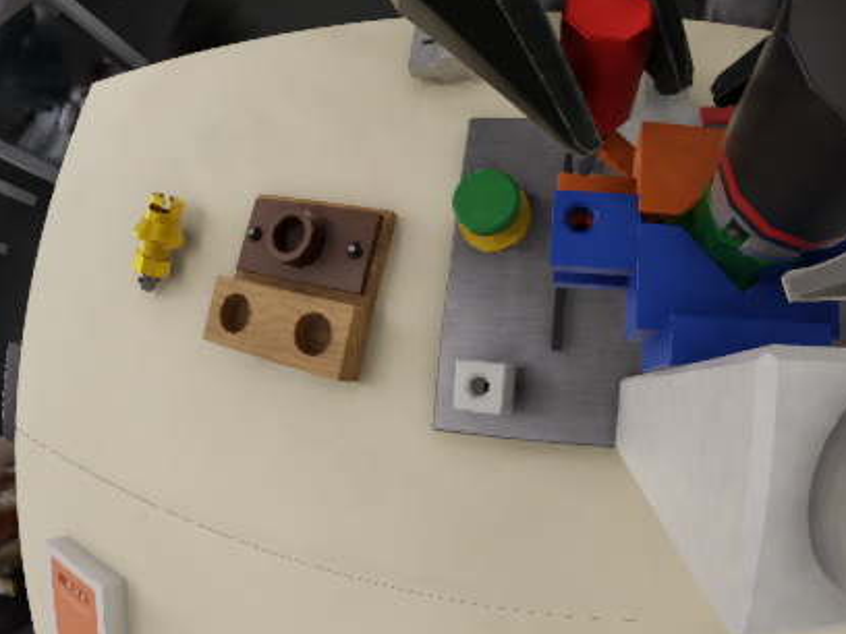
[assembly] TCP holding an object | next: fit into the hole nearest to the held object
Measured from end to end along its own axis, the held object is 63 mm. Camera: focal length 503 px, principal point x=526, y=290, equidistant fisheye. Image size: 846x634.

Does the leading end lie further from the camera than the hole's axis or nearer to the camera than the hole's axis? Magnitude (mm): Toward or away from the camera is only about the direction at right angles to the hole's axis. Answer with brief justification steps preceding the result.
Leading end at x=582, y=172, hole at x=580, y=217
Gap along the axis ≈ 7.5 mm
Pushed straight in, it lands at x=582, y=183
Its miss has a component of 33.8 px further from the camera
Scale that way ≈ 3.31 px/mm
Offset = 33.8 / 3.31 = 10.2 mm
Answer: Further, 10.2 mm

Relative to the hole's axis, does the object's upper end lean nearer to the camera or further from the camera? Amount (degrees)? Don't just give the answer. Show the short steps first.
Leading end at x=582, y=172
50 mm back along its center line: x=601, y=56
If it were straight, that would be at x=581, y=61
The difference has a component of 5.4 px further from the camera
At about 4.25 px/mm, that's 5.4 / 4.25 = 1.3 mm
Its upper end leans asin(1.3 / 50) = 1° that way, so its leading end points nearer to the camera
Answer: Further, 1°
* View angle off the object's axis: 26°
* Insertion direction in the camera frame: [0.11, 0.19, 0.98]
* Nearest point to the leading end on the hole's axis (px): x=580, y=208
